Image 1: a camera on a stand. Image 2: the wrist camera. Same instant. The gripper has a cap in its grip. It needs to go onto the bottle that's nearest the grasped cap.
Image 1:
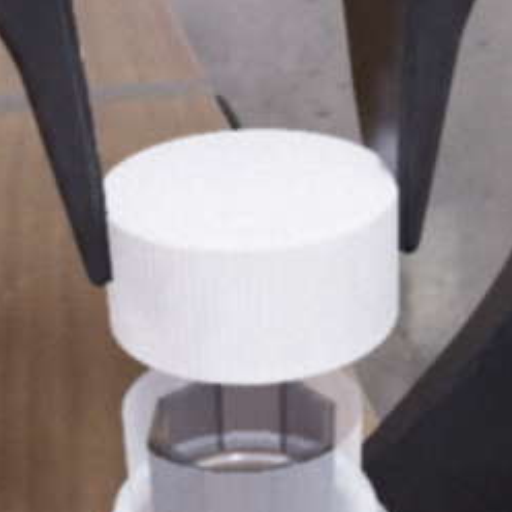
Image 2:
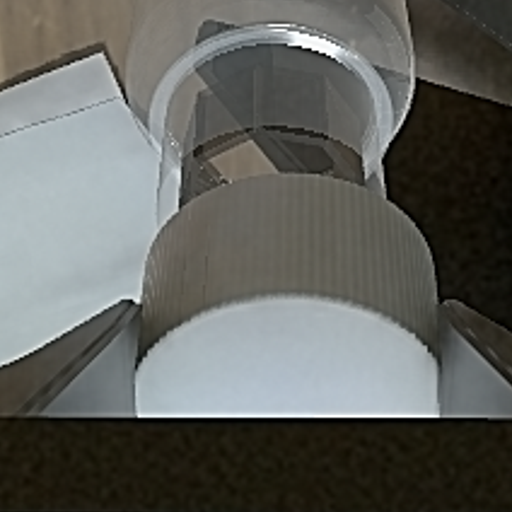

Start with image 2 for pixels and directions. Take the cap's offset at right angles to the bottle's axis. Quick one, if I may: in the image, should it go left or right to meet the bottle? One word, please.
left
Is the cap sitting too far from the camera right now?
No
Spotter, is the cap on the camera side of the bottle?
Yes
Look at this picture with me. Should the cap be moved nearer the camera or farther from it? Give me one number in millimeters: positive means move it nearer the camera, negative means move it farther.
-1.9 mm
